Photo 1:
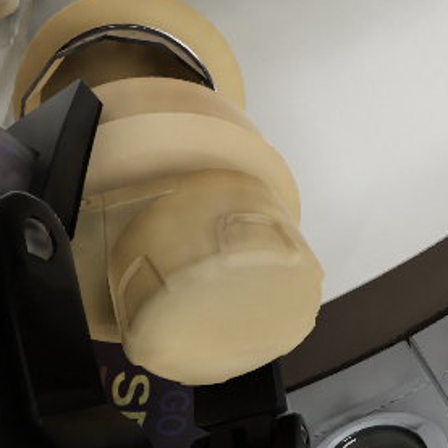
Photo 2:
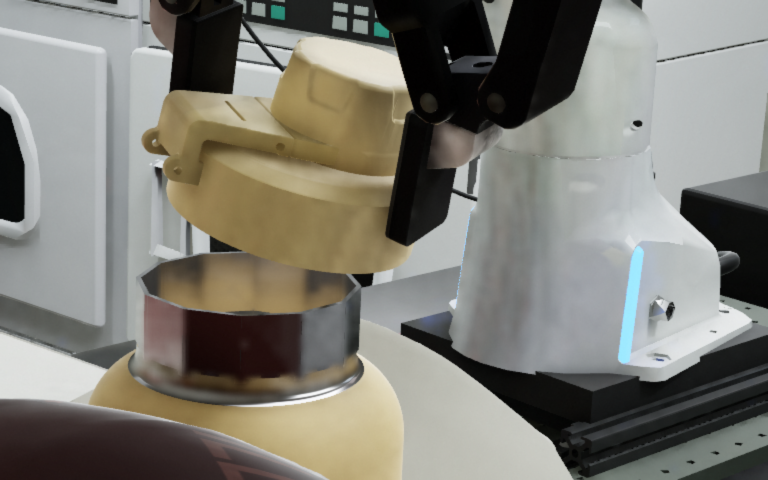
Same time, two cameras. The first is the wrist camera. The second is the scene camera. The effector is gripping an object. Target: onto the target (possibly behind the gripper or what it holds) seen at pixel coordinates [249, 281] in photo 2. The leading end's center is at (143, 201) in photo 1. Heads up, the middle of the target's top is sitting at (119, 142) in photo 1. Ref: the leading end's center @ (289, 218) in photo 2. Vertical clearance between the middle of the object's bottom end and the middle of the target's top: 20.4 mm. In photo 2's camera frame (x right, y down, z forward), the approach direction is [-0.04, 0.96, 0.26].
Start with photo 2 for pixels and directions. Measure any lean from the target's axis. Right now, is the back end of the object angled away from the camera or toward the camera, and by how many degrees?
Toward the camera, 6 degrees
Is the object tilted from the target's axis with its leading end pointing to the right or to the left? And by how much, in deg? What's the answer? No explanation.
13 deg left
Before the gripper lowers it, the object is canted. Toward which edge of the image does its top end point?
Right
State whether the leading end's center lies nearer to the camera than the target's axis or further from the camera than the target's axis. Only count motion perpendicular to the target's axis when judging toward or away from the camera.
nearer
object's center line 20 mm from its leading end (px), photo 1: (155, 253)
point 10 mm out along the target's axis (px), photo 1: (116, 153)
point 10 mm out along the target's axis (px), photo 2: (250, 247)
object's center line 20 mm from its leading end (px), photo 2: (308, 151)
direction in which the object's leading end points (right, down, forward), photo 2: [-0.27, 0.90, 0.35]
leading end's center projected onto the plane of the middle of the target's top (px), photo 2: (287, 289)
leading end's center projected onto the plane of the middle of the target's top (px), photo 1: (145, 172)
